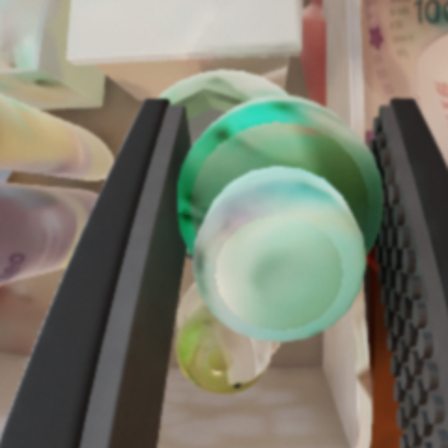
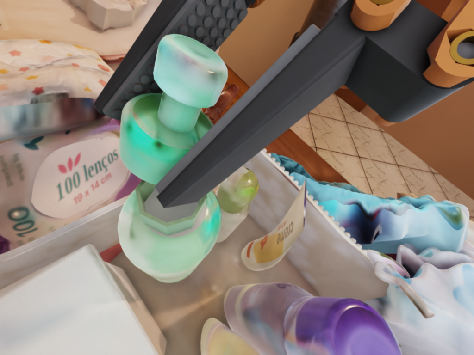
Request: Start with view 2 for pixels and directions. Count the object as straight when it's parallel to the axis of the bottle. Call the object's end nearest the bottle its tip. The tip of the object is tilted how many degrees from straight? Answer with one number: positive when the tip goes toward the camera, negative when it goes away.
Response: +6°

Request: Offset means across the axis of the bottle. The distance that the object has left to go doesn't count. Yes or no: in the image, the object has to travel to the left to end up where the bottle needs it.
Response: No

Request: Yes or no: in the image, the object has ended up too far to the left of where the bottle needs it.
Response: Yes

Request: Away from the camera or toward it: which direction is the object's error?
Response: Away from the camera.

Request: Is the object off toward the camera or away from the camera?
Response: away from the camera

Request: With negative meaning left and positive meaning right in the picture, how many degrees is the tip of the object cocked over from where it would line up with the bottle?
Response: -14°
